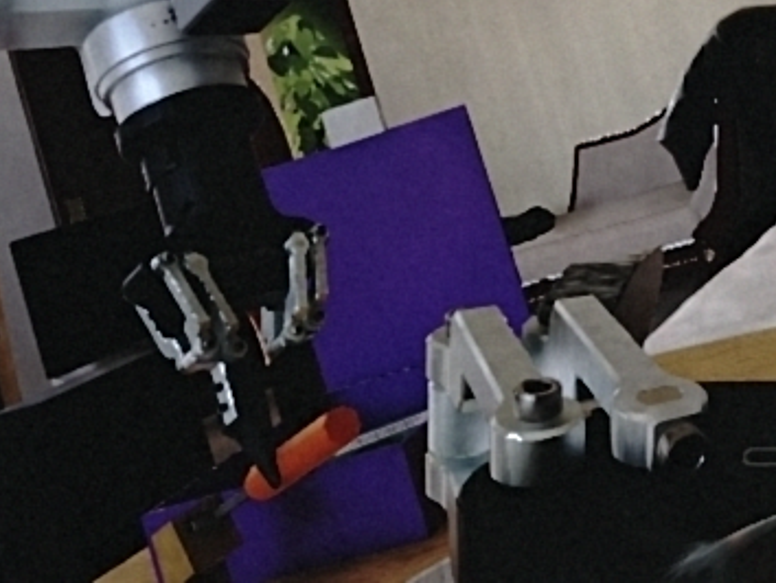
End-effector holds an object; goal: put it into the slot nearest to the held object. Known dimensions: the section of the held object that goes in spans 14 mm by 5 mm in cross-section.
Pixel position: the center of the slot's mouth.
(200, 518)
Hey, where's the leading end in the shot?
(206, 520)
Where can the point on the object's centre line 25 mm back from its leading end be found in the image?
(229, 503)
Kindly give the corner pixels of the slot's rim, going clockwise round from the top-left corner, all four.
(182, 521), (212, 504), (218, 515), (188, 533)
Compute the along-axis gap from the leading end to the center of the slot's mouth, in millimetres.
5
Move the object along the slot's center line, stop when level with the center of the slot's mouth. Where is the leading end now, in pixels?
(201, 524)
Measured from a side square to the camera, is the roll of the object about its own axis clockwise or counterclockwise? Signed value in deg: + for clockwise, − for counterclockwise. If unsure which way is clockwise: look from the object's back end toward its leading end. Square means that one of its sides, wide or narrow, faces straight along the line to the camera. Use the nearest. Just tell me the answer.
10
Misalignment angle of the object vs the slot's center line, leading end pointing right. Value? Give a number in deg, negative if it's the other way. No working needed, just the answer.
-2
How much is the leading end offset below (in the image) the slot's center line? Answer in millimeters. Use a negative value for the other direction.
2
